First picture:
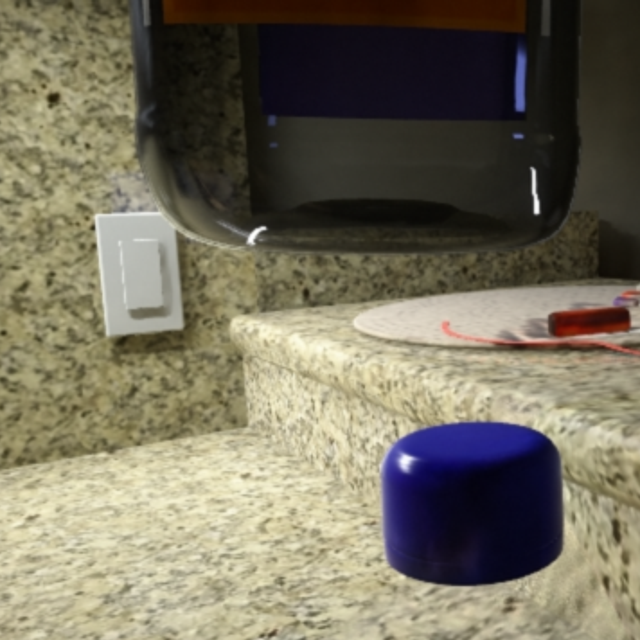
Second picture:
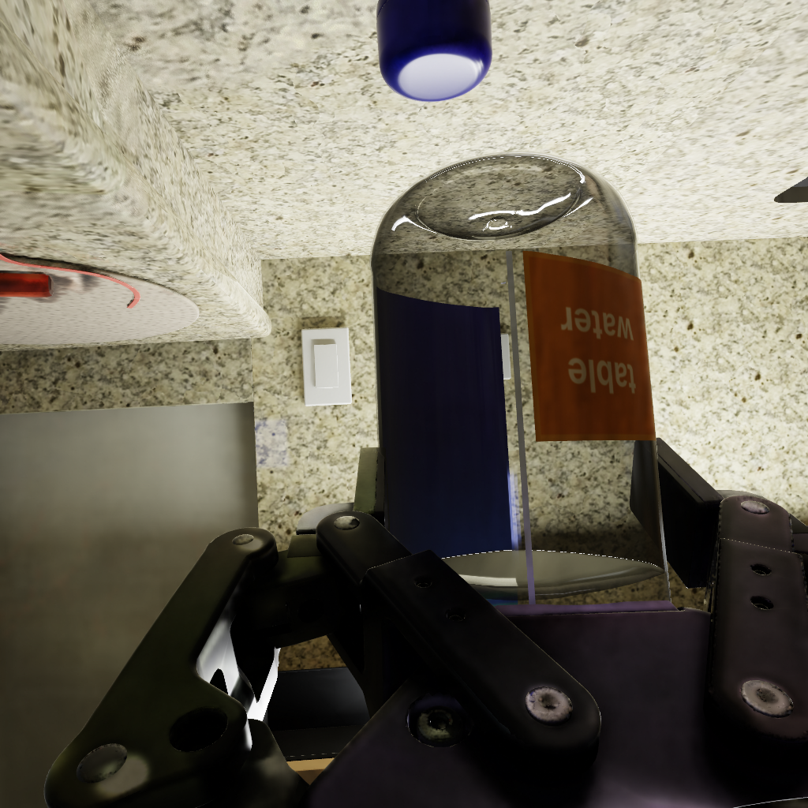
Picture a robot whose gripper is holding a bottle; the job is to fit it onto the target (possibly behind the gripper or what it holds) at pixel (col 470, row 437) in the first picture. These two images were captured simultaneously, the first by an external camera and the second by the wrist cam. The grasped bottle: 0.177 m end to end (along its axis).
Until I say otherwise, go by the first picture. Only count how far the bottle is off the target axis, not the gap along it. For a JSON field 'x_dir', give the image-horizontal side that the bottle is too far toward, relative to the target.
left

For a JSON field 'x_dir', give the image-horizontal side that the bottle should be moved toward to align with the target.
right

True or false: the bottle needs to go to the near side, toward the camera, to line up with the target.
False

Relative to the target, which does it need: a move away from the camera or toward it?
away

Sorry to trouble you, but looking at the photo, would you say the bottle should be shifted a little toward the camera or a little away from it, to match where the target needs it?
away

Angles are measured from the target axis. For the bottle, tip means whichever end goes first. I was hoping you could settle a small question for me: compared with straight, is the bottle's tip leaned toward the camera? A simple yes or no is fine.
No

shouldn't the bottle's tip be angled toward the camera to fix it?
yes

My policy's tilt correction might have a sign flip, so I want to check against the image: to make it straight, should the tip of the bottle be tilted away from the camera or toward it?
The tip should be tilted toward the camera.

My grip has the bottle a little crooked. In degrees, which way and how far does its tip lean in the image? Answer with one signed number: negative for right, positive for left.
2.4°
